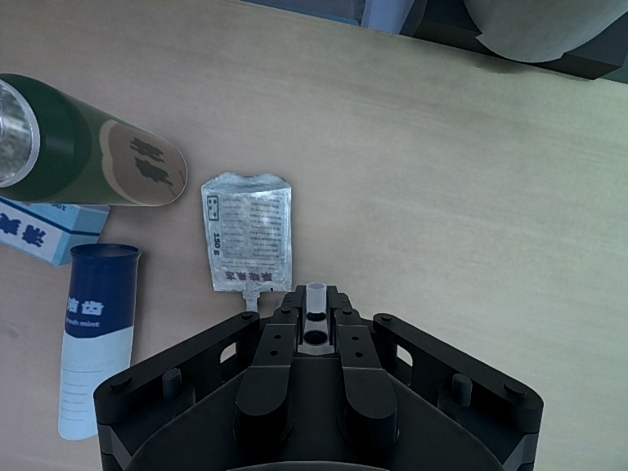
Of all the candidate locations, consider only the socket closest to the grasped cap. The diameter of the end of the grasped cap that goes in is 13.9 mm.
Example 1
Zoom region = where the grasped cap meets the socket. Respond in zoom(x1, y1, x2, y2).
zoom(280, 270, 380, 370)
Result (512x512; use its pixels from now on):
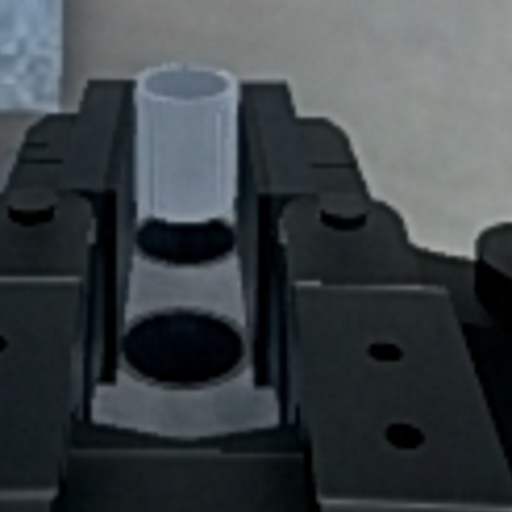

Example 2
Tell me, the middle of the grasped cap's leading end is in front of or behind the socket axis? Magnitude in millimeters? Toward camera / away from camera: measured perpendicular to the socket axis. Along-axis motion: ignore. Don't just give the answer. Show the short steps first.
Leading end at [184, 203], socket at [182, 346]
Gap along the axis ≈ 22.9 mm
Pushed straight in, it lands at [182, 361]
Its miss has a component of 15.2 px toward the viewer
Scale that way ≈ 4.15 px/mm
Offset = 15.2 / 4.15 = 3.7 mm
Final answer: 3.7 mm in front

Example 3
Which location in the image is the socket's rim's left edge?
[120, 345]

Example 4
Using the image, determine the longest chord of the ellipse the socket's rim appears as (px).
125

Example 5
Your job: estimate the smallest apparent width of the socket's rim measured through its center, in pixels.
72

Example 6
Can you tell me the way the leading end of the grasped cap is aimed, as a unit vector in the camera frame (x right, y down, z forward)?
[-0.01, 0.99, 0.12]

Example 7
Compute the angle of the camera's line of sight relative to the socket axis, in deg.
58

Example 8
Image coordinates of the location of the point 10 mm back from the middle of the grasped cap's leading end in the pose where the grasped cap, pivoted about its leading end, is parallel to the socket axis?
[185, 133]

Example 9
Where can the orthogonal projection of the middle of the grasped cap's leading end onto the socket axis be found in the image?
[184, 191]
